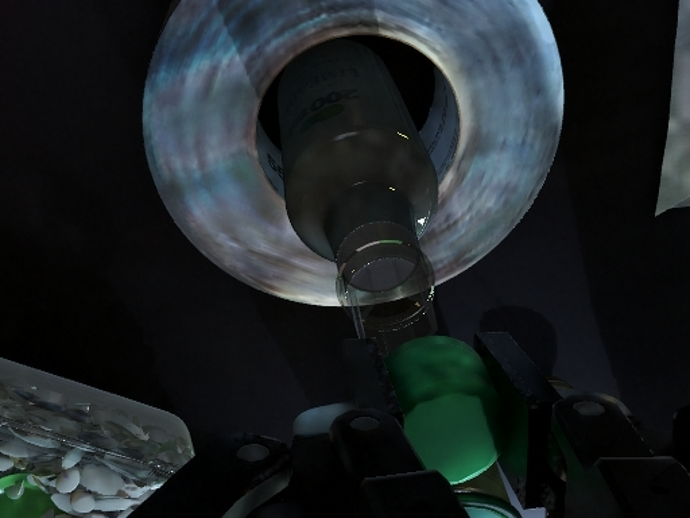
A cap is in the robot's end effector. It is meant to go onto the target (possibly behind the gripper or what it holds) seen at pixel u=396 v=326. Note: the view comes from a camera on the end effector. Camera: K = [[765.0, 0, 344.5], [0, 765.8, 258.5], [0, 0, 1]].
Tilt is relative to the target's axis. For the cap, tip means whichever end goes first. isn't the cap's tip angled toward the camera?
no

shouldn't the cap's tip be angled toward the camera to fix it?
yes

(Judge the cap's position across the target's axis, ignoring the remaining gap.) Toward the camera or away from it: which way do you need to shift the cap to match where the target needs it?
Toward

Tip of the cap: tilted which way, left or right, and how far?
1.6° to the left

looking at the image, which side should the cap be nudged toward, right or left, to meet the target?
left

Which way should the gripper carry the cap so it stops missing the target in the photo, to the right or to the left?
It should carry it to the left.

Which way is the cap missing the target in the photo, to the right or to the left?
It's missing it to the right.
